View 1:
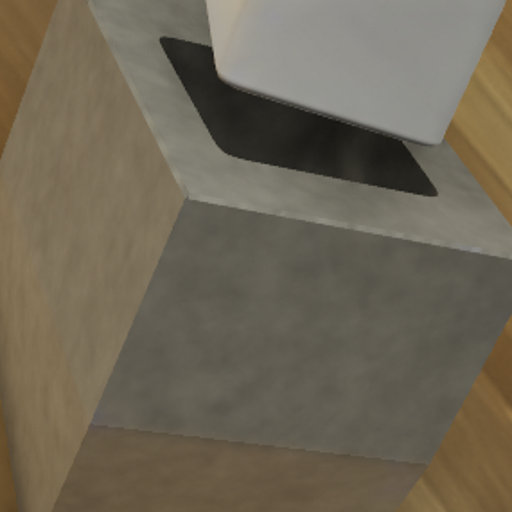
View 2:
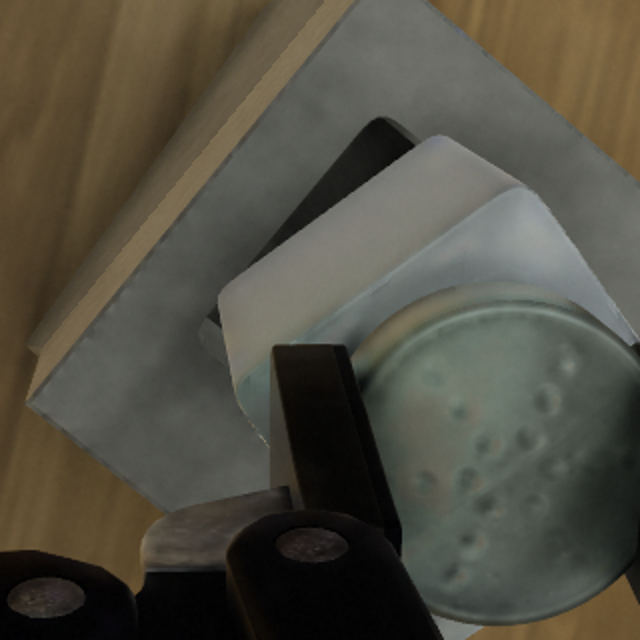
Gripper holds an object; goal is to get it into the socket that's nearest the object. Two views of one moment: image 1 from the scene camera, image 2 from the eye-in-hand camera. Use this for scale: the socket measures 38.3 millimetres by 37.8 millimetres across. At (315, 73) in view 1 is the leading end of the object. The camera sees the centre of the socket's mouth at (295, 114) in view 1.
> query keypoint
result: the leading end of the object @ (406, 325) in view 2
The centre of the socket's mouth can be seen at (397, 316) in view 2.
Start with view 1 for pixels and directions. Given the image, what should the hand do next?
Twist the object 14° anticlockwise, as seen from its tail end. Then slide it straight in.
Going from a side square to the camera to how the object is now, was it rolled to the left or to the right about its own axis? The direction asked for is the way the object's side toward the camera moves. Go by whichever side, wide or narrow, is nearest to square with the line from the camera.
right
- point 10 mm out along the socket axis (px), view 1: (320, 59)
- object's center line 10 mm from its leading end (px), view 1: (339, 15)
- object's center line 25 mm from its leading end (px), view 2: (437, 369)
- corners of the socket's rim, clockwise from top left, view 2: (380, 106), (606, 297), (413, 516), (189, 336)
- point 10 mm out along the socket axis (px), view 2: (407, 330)
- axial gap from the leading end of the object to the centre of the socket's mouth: 7.6 mm
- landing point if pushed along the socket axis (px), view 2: (398, 314)
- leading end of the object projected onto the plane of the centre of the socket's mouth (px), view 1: (296, 115)
